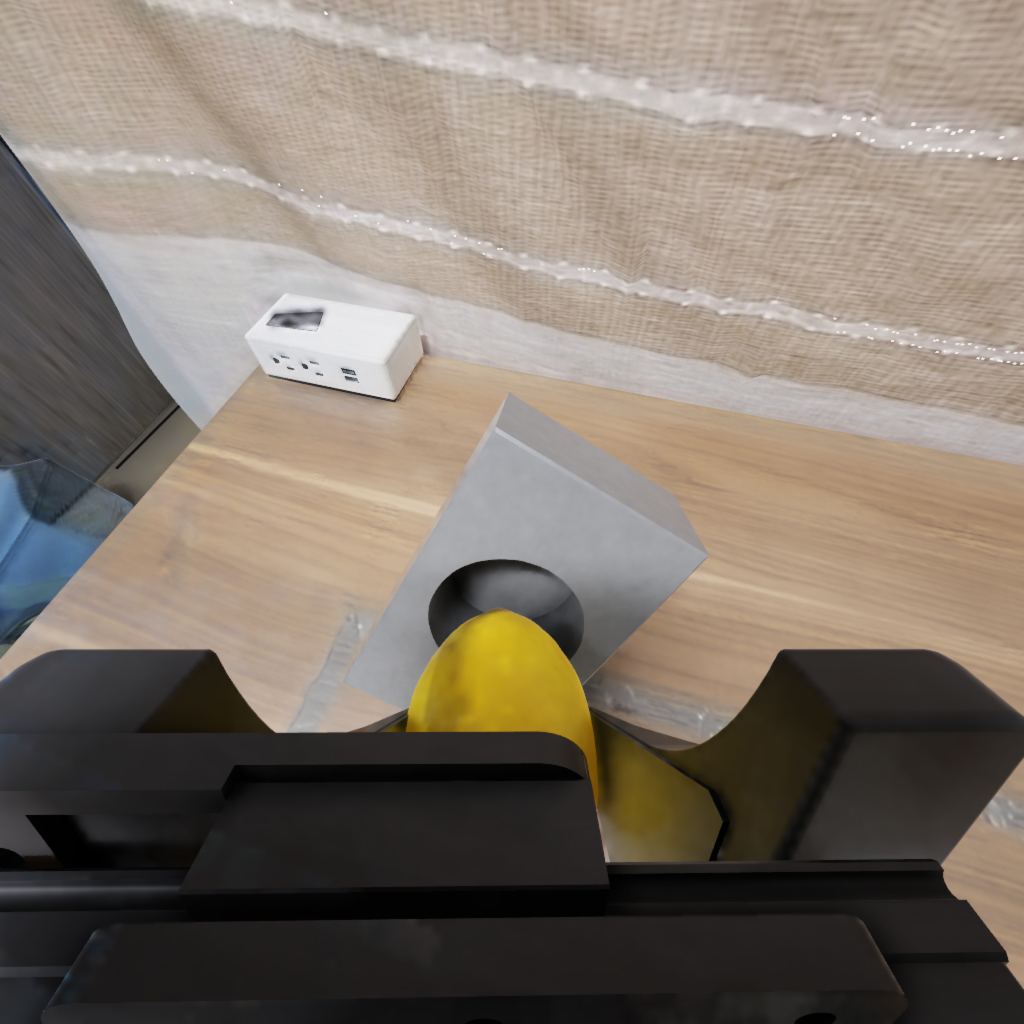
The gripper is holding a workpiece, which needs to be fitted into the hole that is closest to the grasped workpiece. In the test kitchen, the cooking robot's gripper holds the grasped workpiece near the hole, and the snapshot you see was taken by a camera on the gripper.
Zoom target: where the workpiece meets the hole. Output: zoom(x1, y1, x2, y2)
zoom(370, 390, 740, 760)
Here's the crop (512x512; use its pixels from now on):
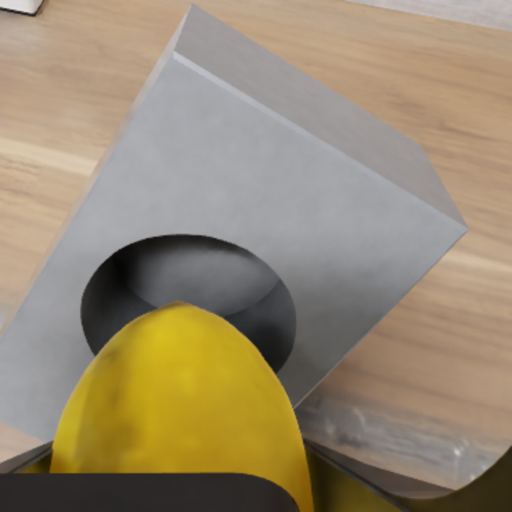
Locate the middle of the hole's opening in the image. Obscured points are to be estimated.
(187, 325)
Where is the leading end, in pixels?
(177, 302)
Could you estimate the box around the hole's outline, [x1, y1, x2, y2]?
[80, 234, 295, 404]
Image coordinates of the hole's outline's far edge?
(175, 403)
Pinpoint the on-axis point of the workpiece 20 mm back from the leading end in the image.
(177, 374)
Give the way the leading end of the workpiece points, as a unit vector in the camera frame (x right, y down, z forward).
[-0.02, -0.76, 0.64]
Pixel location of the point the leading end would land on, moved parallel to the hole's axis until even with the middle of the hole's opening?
(178, 296)
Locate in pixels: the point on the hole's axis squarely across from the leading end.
(186, 331)
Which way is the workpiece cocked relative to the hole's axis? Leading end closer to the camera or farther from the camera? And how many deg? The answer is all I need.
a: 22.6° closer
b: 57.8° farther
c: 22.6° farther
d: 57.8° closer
a
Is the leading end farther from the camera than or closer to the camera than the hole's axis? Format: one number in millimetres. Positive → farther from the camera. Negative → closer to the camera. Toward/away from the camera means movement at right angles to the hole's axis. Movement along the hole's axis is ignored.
-10
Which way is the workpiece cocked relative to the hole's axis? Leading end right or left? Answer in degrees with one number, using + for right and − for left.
-7.8
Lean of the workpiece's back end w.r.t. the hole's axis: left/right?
Right
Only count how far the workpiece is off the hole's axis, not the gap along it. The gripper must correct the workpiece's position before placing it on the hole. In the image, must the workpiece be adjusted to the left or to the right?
To the right
